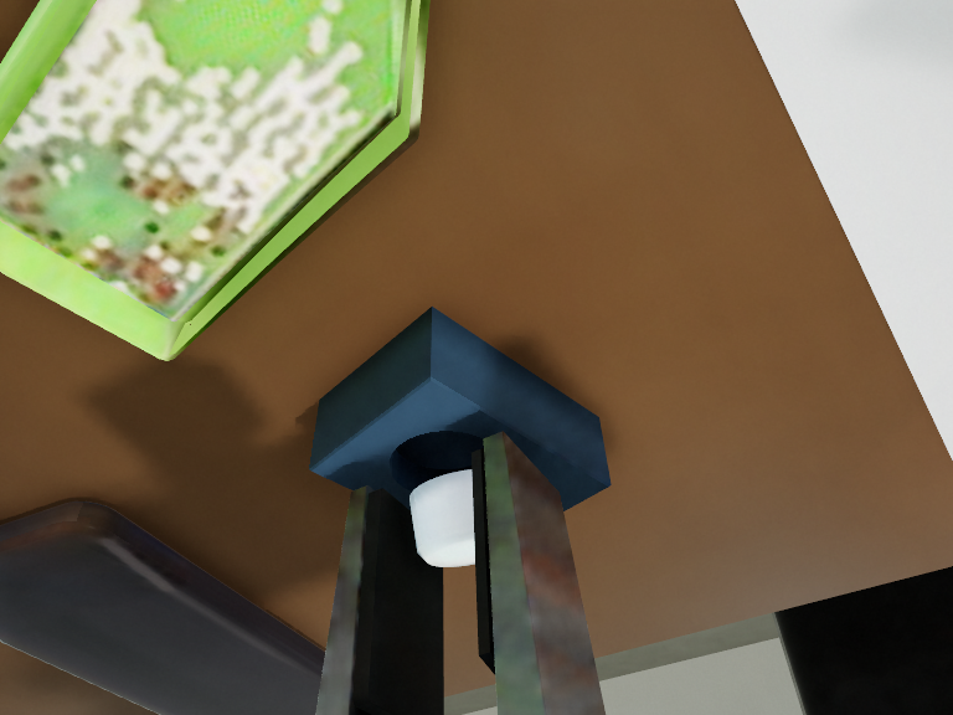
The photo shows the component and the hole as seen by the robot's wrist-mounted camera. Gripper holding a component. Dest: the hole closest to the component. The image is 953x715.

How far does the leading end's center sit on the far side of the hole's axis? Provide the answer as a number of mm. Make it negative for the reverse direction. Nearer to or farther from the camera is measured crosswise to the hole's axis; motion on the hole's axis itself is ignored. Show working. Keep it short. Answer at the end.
Leading end at [462, 489], hole at [445, 466]
Gap along the axis ≈ 6.2 mm
Pushed straight in, it lands at [462, 465]
Its miss has a component of 1.1 px toward the camera
Scale that way ≈ 2.82 px/mm
Offset = 1.1 / 2.82 = 0.4 mm
So: -0.4
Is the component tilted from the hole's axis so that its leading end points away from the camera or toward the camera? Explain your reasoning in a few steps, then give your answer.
If it were straight, the component would be seen about 56° from end-on
It's seen about 71° from end-on
Its tail end leans 71 - 56 = 15° away from the camera, so its leading end points toward the camera
So: toward
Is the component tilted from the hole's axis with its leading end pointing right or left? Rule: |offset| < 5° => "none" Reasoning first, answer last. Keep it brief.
Leading end at [462, 489]
10 mm back along its center line: [471, 537]
If it were straight, that would be at [463, 532]
The difference has a component of 8.0 px right
At about 5.08 px/mm, that's 8.0 / 5.08 = 1.6 mm
Its tail end leans asin(1.6 / 10) = 9° that way, so its leading end points left
So: left
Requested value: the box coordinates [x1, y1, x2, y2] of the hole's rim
[389, 431, 501, 498]
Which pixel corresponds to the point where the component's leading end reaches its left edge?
[409, 498]
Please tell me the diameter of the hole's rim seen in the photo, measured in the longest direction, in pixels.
113 px
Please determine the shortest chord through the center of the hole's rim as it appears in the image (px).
67 px
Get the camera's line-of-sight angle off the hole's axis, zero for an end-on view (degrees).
54°
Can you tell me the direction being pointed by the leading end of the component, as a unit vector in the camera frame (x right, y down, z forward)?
[-0.18, -0.86, 0.48]
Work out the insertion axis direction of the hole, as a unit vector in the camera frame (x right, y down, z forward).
[-0.03, -0.72, 0.69]
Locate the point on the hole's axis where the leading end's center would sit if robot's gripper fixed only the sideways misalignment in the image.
[445, 491]
